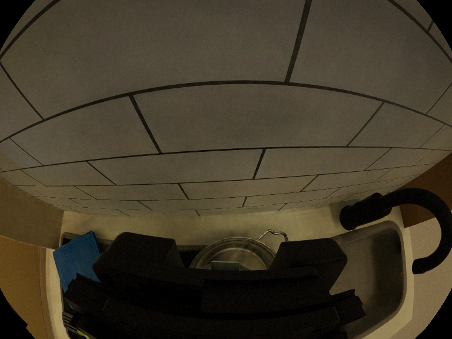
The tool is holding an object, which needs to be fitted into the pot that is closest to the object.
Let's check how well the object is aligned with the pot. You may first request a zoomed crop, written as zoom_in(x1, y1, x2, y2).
zoom_in(130, 109, 360, 339)
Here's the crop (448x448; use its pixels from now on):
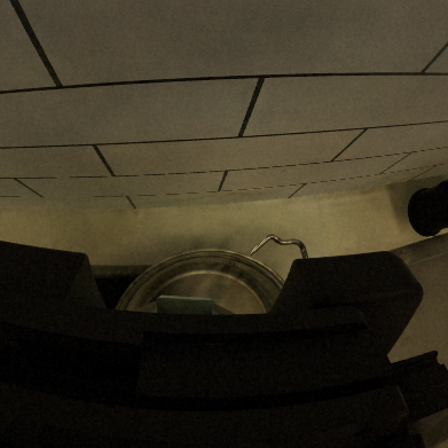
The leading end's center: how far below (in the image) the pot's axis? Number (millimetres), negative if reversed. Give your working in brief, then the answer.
Leading end at [184, 319], pot at [208, 342]
Gap along the axis ≈ 7.4 mm
Pushed straight in, it lands at [184, 317]
Its miss has a component of 25.2 px up in the image
Scale that way ≈ 1.86 px/mm
Offset = 25.2 / 1.86 = 13.5 mm
Answer: -13.5
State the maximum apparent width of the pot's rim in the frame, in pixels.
189 px
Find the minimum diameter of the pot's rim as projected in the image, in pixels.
172 px
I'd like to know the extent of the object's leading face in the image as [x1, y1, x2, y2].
[157, 294, 210, 343]
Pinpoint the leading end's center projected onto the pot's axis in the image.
[209, 345]
